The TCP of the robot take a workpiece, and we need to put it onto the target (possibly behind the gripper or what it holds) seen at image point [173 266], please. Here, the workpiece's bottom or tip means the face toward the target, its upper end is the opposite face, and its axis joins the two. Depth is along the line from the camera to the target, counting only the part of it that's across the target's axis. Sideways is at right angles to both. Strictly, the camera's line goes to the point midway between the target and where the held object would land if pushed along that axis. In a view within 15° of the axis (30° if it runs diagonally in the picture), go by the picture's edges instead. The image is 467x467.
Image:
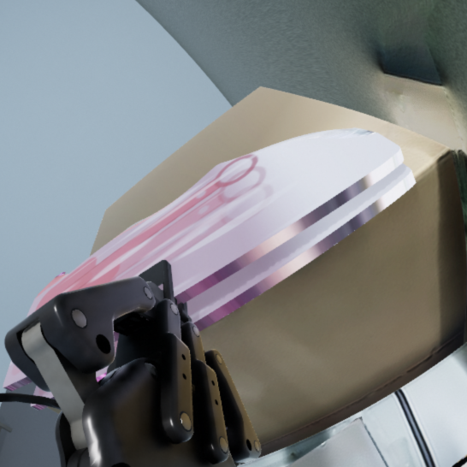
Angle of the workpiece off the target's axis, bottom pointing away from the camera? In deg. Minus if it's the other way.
4
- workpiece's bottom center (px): (157, 252)
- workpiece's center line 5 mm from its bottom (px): (153, 247)
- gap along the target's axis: 0.0155 m
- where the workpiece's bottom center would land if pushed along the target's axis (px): (173, 267)
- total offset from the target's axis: 0.0008 m
